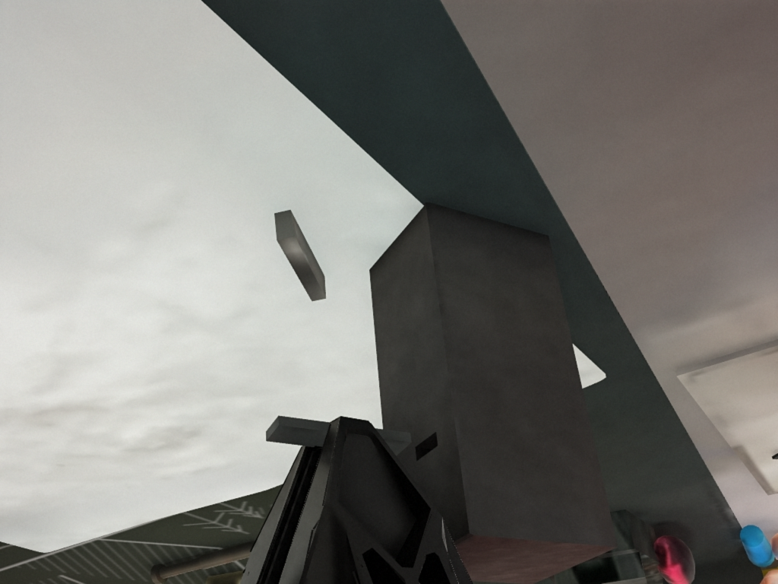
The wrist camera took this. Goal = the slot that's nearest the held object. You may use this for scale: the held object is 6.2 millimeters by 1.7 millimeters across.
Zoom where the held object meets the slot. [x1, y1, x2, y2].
[270, 310, 520, 560]
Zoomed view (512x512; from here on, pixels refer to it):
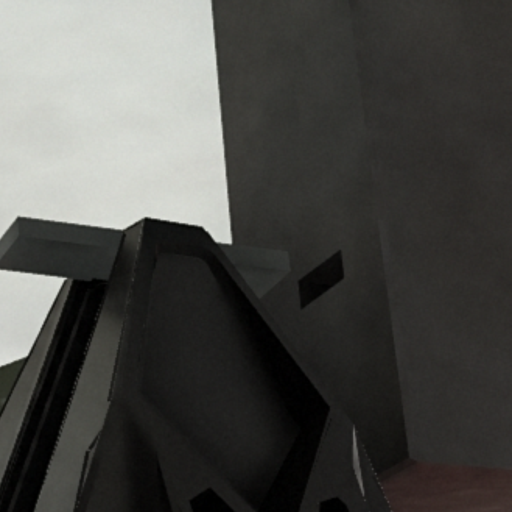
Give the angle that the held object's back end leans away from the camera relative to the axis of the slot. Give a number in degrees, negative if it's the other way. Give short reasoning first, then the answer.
If it were straight, the held object would be seen about 61° from end-on
It's seen about 60° from end-on
Its back end leans 61 - 60 = 1° towards the camera, so its leading end points away from the camera
Final answer: -1
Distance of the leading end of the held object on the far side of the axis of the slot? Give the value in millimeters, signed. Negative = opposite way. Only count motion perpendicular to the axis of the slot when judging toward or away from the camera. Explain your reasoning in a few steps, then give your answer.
Leading end at (273, 277), slot at (320, 279)
Gap along the axis ≈ 5.7 mm
Pushed straight in, it lands at (334, 285)
Its miss has a component of 14.1 px towards the camera
Scale that way ≈ 6.2 px/mm
Offset = 14.1 / 6.2 = 2.3 mm
Final answer: -2.3
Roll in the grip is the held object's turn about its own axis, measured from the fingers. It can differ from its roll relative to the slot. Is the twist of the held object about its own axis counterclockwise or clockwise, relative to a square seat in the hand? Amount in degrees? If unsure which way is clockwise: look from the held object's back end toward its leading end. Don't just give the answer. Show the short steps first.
Across its leading end, its midline runs from (272, 267) to (275, 286)
Square in the fingers, that would run from (272, 267) to (275, 286)
So it's rolled about 0°
Final answer: 0°
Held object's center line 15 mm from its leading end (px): (105, 256)
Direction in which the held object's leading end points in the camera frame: [0.87, 0.18, 0.46]
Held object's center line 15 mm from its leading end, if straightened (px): (104, 254)
